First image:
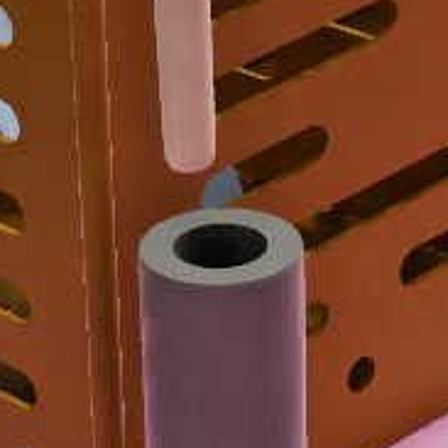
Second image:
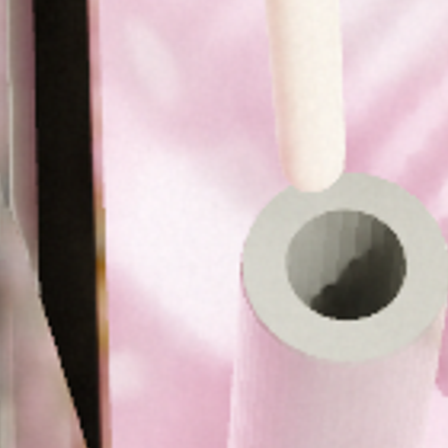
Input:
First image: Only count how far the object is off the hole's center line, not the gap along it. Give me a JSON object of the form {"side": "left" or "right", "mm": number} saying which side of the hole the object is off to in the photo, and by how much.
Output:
{"side": "left", "mm": 2.4}
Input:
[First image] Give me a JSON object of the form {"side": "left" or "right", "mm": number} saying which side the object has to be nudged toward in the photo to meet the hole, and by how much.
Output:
{"side": "right", "mm": 2.4}
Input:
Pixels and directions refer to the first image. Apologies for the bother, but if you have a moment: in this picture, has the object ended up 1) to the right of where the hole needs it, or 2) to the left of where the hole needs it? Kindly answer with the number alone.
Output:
2
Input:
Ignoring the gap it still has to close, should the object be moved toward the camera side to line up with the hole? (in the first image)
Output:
No
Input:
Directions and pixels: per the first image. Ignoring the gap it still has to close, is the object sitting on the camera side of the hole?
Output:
Yes
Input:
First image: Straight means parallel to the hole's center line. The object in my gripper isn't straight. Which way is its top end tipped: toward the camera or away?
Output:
Toward the camera.
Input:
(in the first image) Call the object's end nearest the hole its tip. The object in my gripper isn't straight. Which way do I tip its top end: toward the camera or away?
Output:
Away from the camera.
